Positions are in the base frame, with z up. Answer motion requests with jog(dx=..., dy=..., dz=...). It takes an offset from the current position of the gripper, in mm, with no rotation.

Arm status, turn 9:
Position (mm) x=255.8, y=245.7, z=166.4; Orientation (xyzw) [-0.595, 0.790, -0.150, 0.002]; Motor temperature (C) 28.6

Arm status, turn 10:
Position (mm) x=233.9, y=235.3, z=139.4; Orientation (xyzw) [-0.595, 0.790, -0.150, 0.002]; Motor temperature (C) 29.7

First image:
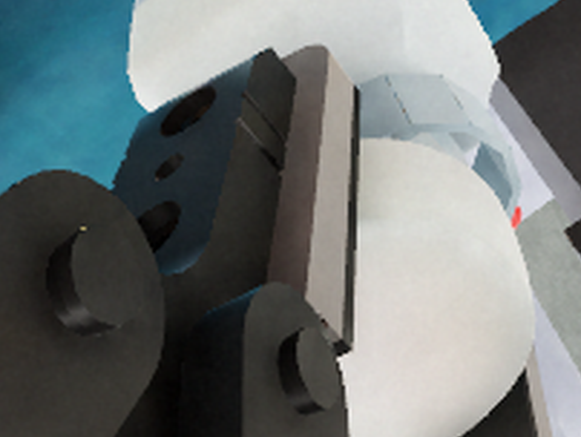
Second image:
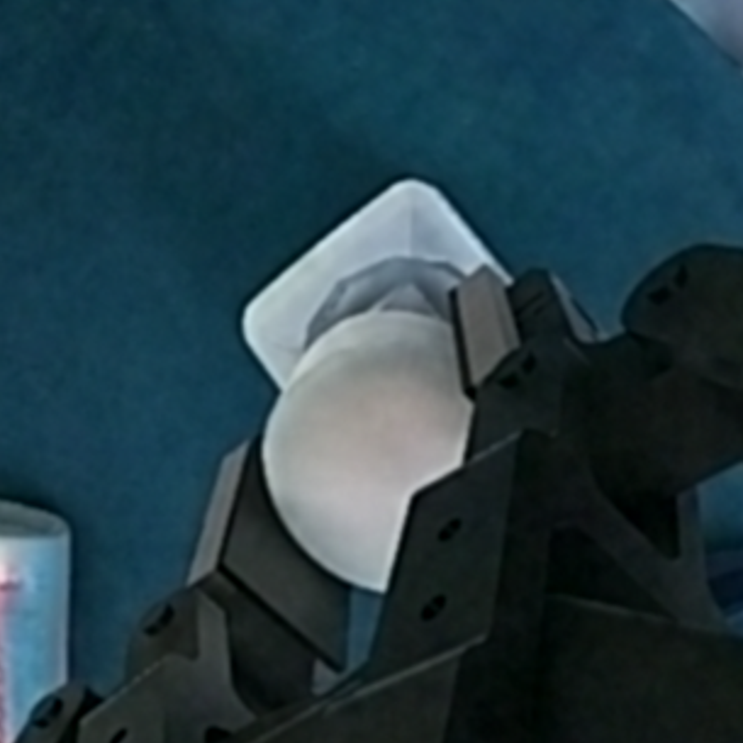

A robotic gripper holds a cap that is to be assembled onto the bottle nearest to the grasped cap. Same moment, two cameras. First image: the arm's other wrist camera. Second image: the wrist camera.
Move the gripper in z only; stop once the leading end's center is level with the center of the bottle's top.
jog(dx=0.0, dy=0.0, dz=-6.0)
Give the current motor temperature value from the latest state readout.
29.7 C
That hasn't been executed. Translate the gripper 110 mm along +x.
jog(dx=110.0, dy=0.0, dz=0.0)
